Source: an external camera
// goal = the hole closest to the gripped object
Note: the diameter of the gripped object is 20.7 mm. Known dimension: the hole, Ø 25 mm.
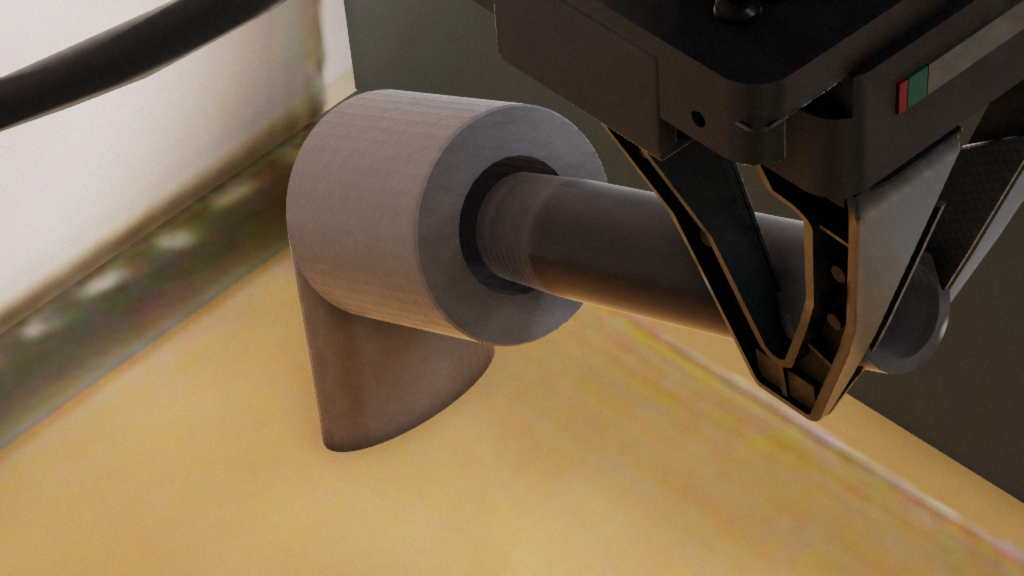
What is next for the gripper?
It's lined up and straight, so guide it straight in.
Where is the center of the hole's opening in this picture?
(517, 225)
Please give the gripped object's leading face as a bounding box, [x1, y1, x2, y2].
[475, 171, 563, 280]
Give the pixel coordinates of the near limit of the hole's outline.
(459, 216)
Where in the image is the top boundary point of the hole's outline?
(528, 155)
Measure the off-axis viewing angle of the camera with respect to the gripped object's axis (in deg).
38°
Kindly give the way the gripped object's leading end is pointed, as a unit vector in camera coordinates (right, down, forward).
[-0.59, -0.15, 0.79]
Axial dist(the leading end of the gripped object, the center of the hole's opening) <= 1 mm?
yes
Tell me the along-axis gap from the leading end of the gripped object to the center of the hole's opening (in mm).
1 mm
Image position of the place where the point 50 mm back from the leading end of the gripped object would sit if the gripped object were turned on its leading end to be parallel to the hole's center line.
(699, 255)
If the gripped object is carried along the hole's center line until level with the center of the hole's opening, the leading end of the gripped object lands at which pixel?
(517, 225)
